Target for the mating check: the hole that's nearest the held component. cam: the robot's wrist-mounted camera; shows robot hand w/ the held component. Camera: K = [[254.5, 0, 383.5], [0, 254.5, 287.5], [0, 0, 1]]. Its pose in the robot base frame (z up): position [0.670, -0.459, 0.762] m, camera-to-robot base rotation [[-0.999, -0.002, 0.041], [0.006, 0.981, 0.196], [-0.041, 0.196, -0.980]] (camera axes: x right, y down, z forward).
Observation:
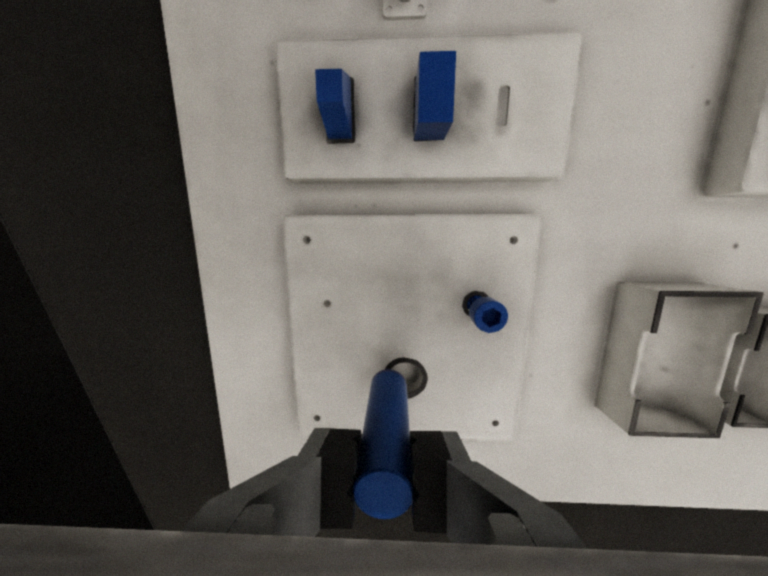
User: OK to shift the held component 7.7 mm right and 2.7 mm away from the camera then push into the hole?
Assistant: Yes. It's already straight, so go ahead.
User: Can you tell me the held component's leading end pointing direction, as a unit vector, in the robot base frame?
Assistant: [-0.01, 0.01, -1.00]
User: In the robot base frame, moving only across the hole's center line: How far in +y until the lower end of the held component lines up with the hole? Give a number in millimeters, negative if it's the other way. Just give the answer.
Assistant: 2.6
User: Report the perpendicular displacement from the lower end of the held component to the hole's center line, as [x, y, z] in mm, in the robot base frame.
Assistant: [-7.8, 2.6, 0.0]
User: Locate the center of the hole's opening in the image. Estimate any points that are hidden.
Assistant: (405, 378)
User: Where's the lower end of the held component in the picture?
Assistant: (388, 385)
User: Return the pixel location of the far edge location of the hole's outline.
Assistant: (405, 394)
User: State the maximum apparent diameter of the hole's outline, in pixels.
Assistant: 35 px
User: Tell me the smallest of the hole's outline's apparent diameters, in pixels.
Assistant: 32 px
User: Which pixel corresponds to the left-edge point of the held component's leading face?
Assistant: (370, 385)
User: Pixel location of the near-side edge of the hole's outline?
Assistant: (404, 362)
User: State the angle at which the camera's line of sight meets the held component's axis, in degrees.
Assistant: 31.9°
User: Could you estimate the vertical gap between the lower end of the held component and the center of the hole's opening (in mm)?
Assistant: 9.8 mm
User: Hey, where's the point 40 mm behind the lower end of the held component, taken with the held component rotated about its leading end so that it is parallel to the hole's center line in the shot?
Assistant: (385, 461)
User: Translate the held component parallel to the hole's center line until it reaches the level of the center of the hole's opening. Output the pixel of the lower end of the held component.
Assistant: (389, 373)
